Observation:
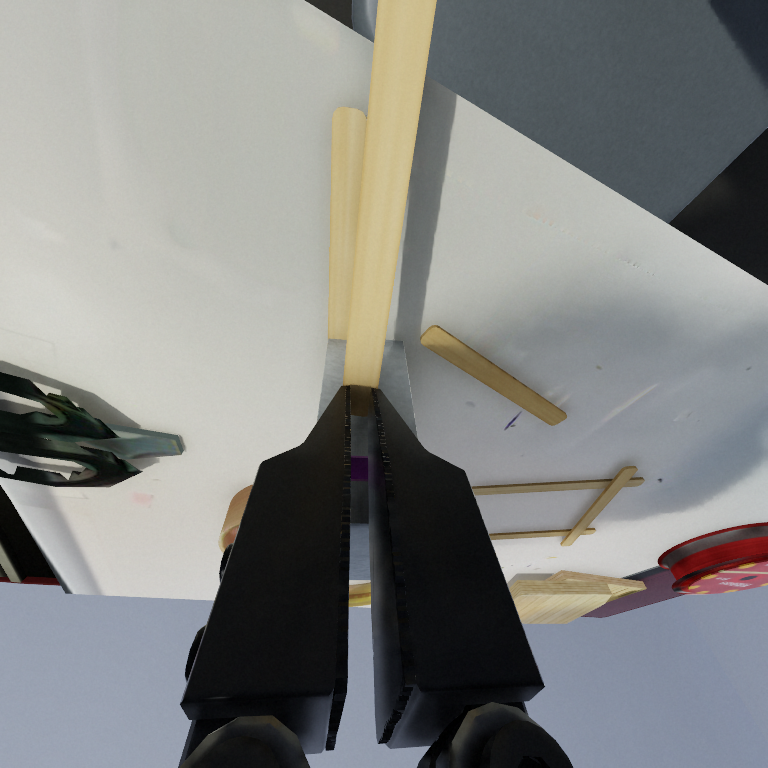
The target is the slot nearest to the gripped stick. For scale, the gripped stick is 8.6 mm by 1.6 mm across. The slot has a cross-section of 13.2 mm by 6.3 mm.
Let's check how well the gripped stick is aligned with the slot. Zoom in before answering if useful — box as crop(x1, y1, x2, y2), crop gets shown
crop(220, 280, 490, 550)
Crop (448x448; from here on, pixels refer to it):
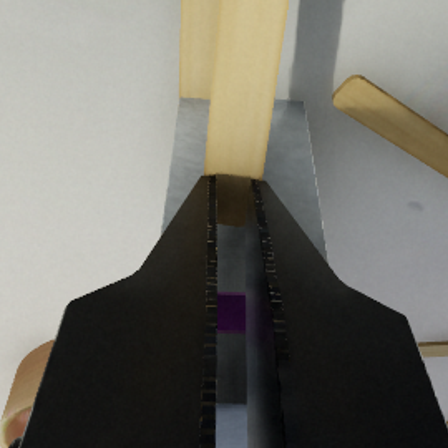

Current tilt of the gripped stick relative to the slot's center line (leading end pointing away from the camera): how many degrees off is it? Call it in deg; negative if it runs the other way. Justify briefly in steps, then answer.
If it were straight, the gripped stick would be seen about 42° from end-on
It's seen about 56° from end-on
Its tail end leans 56 - 42 = 14° away from the camera, so its leading end points toward the camera
So: -14

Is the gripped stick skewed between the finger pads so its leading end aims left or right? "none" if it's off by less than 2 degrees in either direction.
none

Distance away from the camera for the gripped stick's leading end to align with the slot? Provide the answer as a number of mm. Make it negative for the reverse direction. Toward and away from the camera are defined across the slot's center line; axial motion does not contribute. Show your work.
Leading end at [227, 222], slot at [240, 312]
Gap along the axis ≈ 9.2 mm
Pushed straight in, it lands at [223, 259]
Its miss has a component of 50.3 px away from the camera
Scale that way ≈ 5.16 px/mm
Offset = 50.3 / 5.16 = 9.7 mm
So: -9.7

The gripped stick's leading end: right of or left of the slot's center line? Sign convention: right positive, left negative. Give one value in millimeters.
-4.0

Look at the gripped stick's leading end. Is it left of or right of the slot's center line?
Left

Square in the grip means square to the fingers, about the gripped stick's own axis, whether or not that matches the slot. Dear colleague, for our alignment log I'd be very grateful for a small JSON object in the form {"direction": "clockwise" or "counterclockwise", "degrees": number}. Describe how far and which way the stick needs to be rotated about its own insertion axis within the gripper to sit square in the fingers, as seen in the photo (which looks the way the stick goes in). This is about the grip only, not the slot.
{"direction": "counterclockwise", "degrees": 7}

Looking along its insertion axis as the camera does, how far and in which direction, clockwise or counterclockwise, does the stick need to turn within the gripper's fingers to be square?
It needs to turn 7° counterclockwise in the fingers.

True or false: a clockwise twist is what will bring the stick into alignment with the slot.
False
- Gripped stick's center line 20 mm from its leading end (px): [242, 102]
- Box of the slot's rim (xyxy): [196, 293, 284, 332]
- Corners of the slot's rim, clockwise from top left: [198, 293], [281, 297], [284, 332], [196, 329]
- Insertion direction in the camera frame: [-0.13, 0.73, 0.67]
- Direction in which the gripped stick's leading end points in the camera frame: [-0.14, 0.87, 0.47]
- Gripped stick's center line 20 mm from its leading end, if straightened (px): [239, 119]
